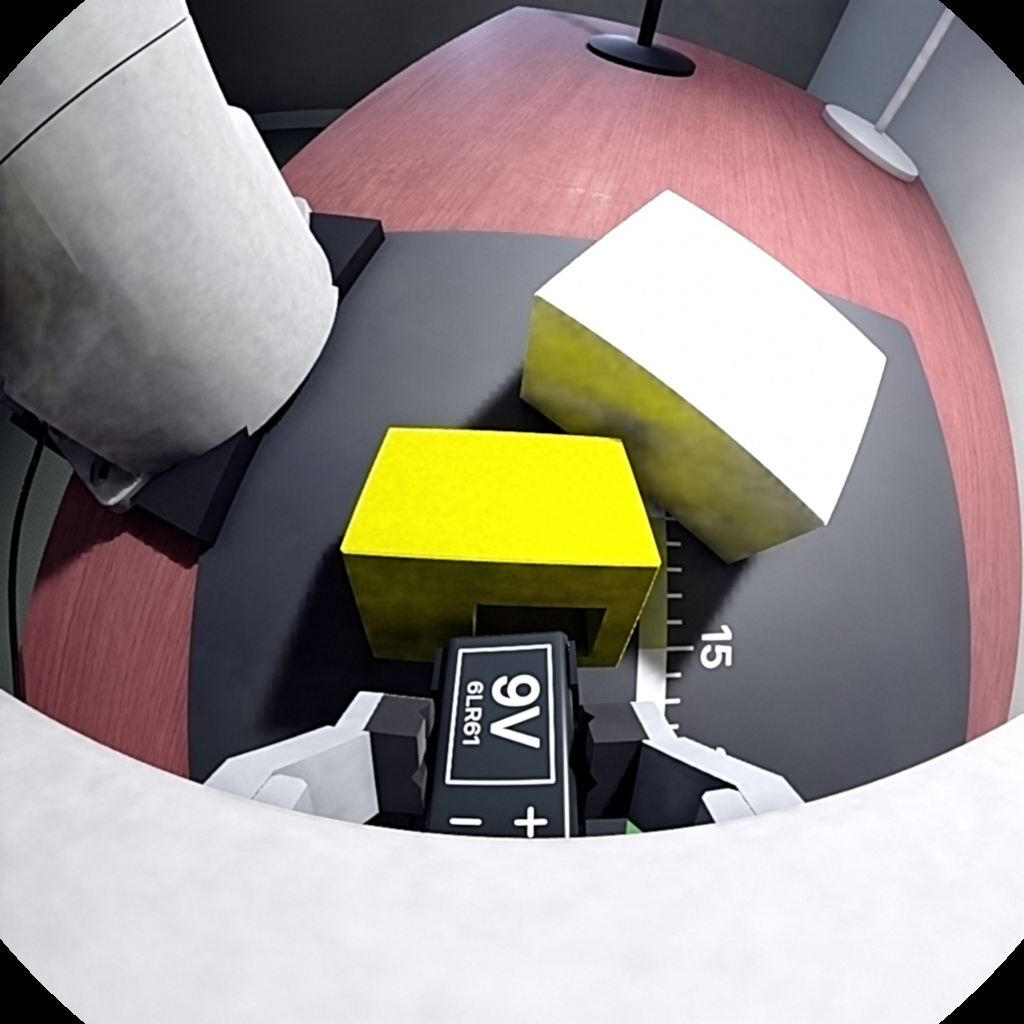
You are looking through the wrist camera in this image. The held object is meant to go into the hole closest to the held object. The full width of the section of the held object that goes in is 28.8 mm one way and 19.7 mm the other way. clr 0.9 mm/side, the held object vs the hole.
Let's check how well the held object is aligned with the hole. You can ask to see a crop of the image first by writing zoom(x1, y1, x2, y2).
zoom(300, 490, 700, 890)
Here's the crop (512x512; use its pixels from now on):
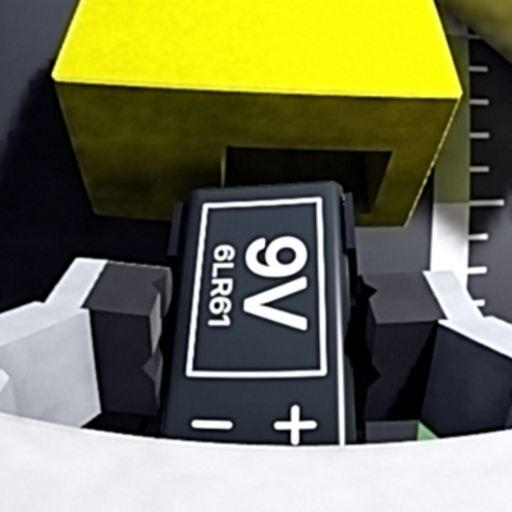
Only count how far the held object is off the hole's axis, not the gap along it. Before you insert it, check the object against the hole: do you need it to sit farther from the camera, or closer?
Farther
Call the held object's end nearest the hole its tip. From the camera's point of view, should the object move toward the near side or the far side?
Toward the far side.
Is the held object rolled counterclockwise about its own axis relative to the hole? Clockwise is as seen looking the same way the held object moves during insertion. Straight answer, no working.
Yes
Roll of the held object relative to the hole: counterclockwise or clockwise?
Counterclockwise
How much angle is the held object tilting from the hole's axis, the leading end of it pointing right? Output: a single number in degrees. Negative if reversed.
1
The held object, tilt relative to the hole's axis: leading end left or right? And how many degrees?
Right, 1 degree
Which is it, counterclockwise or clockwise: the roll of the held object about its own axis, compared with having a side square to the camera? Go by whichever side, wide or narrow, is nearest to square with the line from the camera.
Counterclockwise
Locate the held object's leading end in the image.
(271, 207)
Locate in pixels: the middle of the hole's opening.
(302, 183)
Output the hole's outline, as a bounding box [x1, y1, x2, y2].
[220, 146, 392, 213]
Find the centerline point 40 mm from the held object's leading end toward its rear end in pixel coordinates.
(265, 431)
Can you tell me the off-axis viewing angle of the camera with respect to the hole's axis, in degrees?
56 degrees
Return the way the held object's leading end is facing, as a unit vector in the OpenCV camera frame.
[0.02, -0.65, 0.76]
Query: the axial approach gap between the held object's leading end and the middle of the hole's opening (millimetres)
7.2 mm
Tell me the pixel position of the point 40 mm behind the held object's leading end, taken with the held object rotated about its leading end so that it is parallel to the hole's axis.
(269, 431)
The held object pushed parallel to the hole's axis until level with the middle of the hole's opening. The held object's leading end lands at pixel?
(271, 174)
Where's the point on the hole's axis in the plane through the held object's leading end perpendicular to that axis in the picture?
(303, 216)
